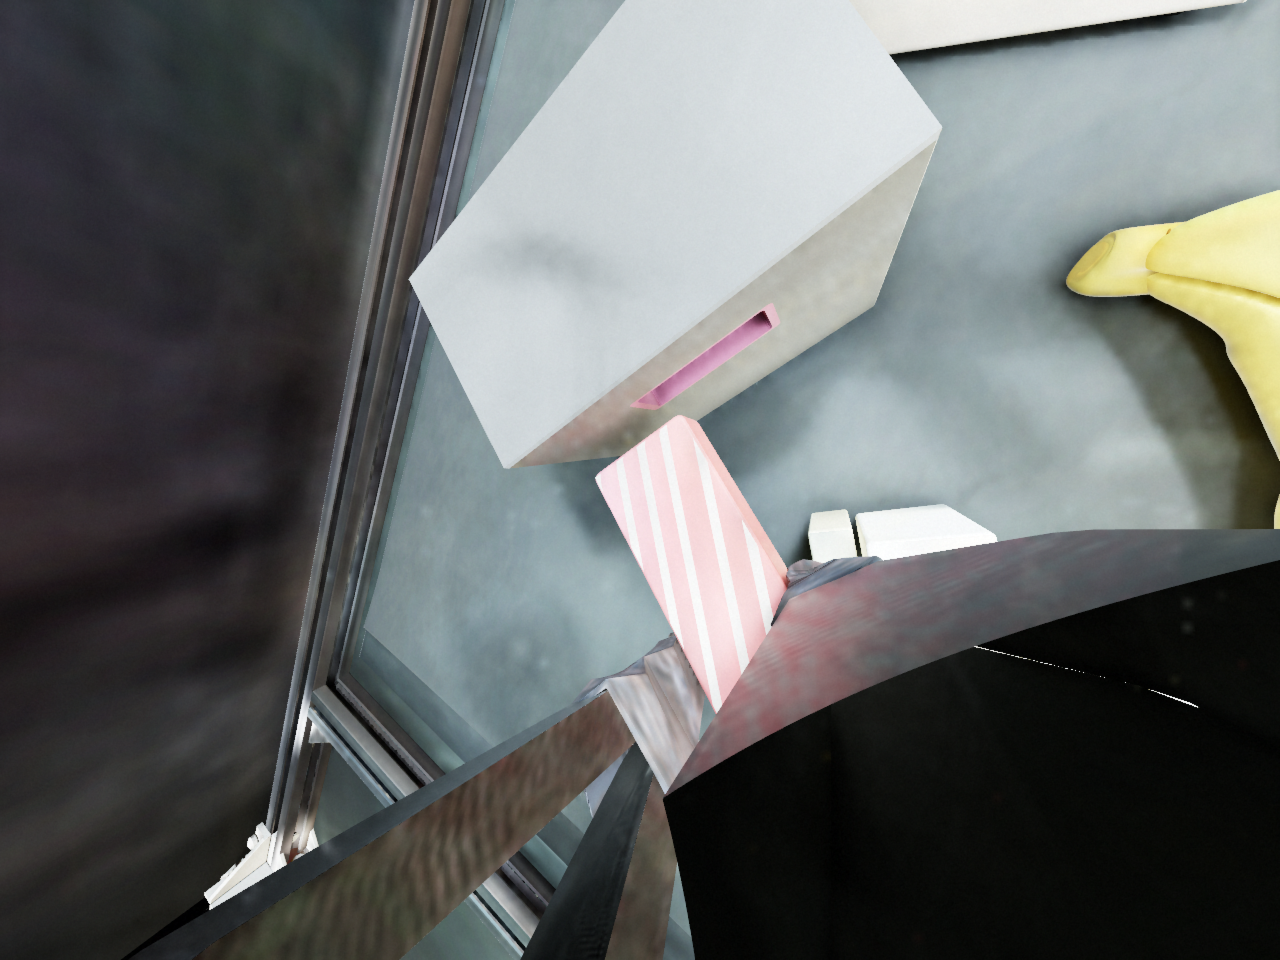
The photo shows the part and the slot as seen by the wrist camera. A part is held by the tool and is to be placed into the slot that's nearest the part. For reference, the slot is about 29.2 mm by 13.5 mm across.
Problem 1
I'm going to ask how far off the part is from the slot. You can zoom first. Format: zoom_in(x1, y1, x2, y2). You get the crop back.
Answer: zoom_in(260, 290, 810, 840)
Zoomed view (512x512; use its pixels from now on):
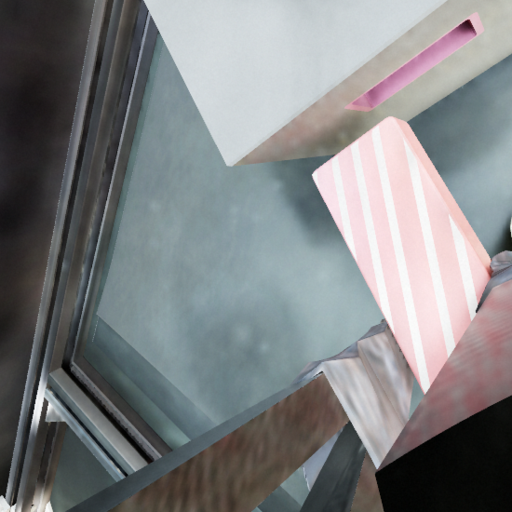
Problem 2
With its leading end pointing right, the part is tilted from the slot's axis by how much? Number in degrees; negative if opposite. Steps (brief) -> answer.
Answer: Leading end at (356, 146)
30 mm back along its center line: (420, 259)
If it were straight, that would be at (419, 258)
The difference has a component of 2.5 px right
At about 4.42 px/mm, that's 2.5 / 4.42 = 0.6 mm
Its rear end leans asin(0.6 / 30) = 1° that way, so its leading end points left
Answer: -1
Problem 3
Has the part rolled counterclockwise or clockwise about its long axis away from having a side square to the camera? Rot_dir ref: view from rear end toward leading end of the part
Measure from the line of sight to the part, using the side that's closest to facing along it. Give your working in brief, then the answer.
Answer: Across its leading end, its midline runs from (319, 173) to (398, 116)
Square to the camera, that would run from (312, 171) to (402, 120)
So it's rolled about 21° counterclockwise
Answer: counterclockwise
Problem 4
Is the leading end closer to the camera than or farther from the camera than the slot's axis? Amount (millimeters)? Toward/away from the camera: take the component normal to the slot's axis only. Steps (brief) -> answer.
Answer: Leading end at (356, 146), slot at (413, 69)
Gap along the axis ≈ 7.6 mm
Pushed straight in, it lands at (341, 119)
Its miss has a component of 5.2 px farther from the camera
Scale that way ≈ 1.19 px/mm
Offset = 5.2 / 1.19 = 4.4 mm
Answer: farther, 4.4 mm
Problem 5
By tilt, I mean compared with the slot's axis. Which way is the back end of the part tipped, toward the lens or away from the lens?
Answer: Toward the lens
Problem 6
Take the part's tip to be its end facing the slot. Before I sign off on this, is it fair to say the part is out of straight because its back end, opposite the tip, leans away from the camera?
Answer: No
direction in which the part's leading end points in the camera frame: [-0.47, -0.85, 0.23]
